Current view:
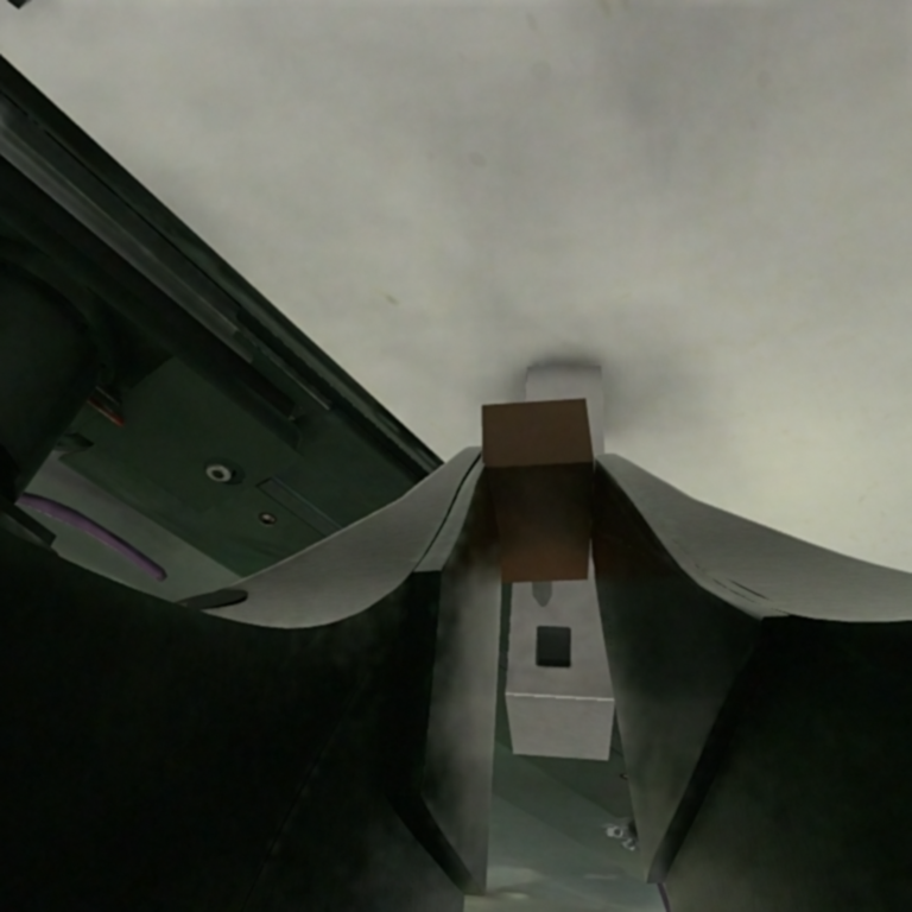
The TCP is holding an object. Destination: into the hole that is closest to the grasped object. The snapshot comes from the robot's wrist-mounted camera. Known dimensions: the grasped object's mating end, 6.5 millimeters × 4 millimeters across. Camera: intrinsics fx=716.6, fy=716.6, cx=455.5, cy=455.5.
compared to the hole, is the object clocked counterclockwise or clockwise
counterclockwise

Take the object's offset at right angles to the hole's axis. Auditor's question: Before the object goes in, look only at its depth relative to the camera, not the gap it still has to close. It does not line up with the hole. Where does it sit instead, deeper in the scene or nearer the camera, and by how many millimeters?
Nearer the camera, 5.8 mm

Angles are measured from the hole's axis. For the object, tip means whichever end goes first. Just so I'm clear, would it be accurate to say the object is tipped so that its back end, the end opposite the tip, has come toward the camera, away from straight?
Yes

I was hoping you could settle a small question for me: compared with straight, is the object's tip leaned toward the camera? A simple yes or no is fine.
No

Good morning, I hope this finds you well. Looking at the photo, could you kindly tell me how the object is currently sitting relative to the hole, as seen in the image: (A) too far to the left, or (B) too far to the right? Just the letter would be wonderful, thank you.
A

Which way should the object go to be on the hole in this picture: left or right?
right
